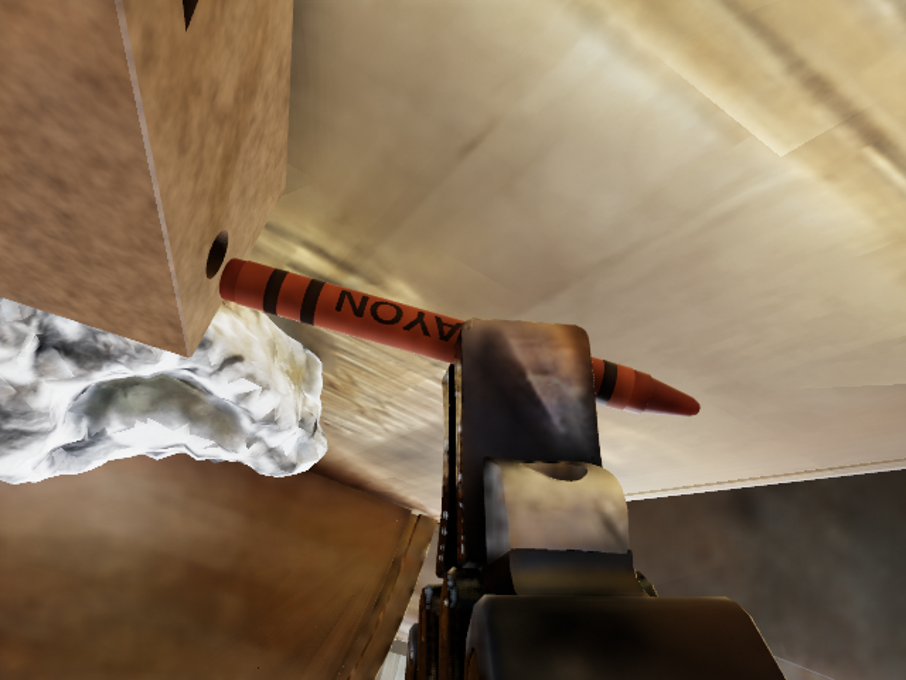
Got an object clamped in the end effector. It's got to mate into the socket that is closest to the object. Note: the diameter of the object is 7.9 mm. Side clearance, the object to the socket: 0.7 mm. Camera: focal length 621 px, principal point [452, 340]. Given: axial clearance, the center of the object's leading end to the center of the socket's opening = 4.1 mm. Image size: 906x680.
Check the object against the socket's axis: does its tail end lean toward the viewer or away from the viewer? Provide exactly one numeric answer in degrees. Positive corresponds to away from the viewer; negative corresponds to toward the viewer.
-3
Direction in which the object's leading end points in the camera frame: [-0.96, -0.27, -0.04]
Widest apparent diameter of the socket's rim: 52 px
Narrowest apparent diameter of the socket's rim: 16 px
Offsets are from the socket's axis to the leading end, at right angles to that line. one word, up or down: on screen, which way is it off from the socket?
down
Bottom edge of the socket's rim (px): [209, 279]
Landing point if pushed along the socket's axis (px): [203, 270]
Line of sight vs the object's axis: 71 degrees
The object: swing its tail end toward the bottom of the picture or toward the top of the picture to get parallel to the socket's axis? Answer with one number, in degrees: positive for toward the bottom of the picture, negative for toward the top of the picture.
3
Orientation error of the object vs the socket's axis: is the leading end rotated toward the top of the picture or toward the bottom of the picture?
Down
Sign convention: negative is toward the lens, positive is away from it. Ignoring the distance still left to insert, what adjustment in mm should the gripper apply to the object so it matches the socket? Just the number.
4.3
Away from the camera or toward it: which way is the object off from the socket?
toward
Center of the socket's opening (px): [217, 254]
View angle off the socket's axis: 73 degrees
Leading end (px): [227, 278]
